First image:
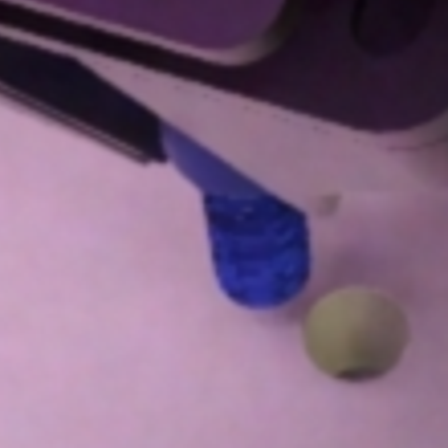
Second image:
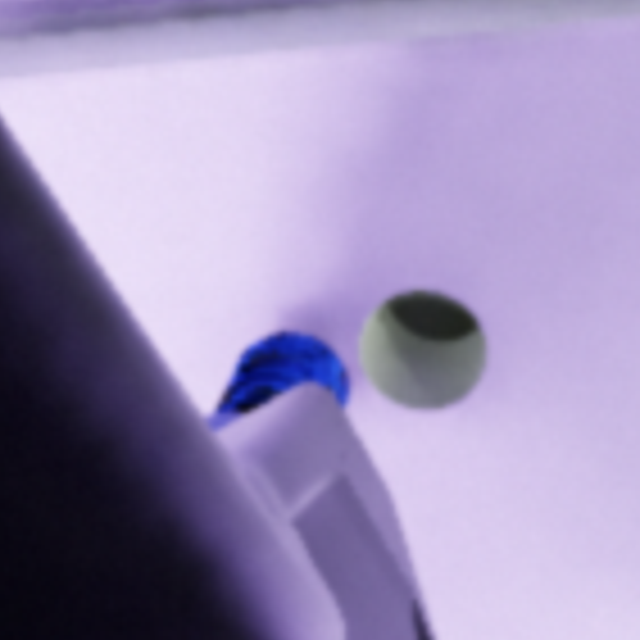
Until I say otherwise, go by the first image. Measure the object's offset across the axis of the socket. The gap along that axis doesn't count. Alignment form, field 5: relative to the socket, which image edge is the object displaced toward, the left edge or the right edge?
Left edge
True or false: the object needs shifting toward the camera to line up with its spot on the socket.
True
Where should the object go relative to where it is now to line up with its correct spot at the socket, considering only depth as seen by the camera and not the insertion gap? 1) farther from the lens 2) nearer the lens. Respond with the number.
2
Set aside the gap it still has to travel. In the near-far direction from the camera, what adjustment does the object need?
Move it nearer the camera.
